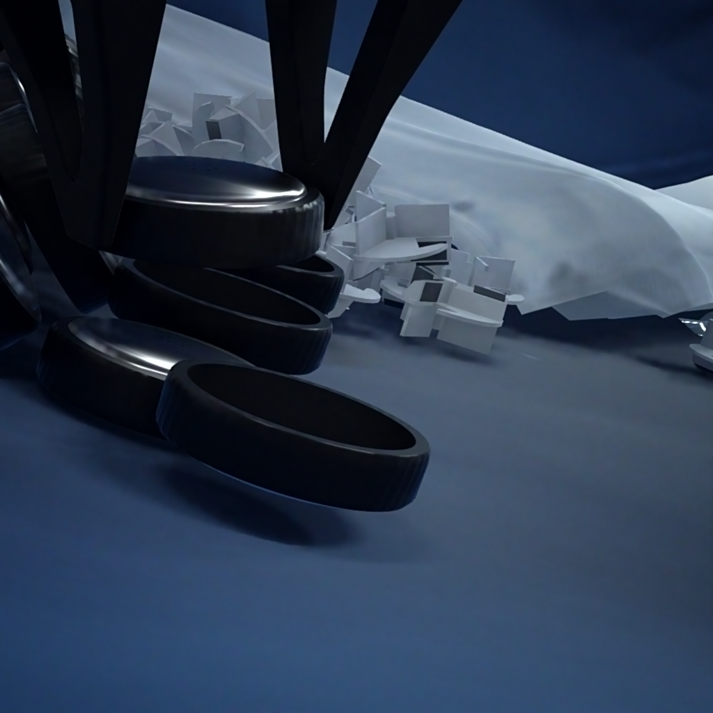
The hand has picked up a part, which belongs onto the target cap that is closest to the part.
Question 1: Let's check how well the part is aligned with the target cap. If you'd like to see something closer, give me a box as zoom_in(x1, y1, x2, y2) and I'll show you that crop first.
zoom_in(10, 160, 380, 530)
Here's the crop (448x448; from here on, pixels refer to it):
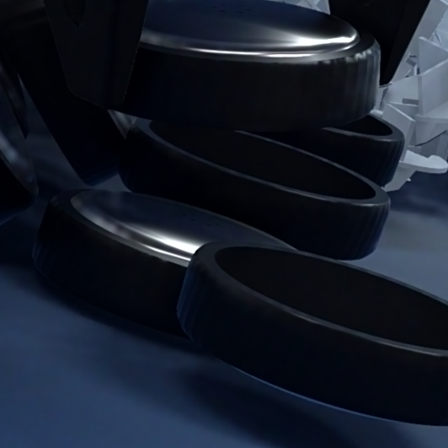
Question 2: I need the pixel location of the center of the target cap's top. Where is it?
(200, 219)
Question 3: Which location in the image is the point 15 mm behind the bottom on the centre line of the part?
(231, 15)
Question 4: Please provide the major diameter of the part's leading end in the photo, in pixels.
303 px
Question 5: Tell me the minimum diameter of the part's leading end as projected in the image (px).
71 px
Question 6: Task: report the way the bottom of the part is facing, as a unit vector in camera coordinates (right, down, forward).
[-0.09, 0.96, 0.28]
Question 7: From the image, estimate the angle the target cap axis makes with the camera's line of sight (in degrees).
79°
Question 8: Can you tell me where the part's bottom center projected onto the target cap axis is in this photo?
(238, 99)
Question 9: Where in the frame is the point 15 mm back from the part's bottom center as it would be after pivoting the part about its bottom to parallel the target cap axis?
(249, 18)
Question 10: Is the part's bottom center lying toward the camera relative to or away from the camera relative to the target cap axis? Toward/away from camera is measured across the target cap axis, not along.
Away
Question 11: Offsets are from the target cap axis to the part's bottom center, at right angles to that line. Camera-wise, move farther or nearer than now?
Nearer
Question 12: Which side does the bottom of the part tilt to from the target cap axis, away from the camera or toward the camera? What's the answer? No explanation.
Away
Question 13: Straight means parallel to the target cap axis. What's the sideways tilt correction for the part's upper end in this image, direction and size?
Right, 13°
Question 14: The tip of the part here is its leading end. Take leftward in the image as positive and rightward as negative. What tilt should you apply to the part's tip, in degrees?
13°
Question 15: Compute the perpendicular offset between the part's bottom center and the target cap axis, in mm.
3.2 mm
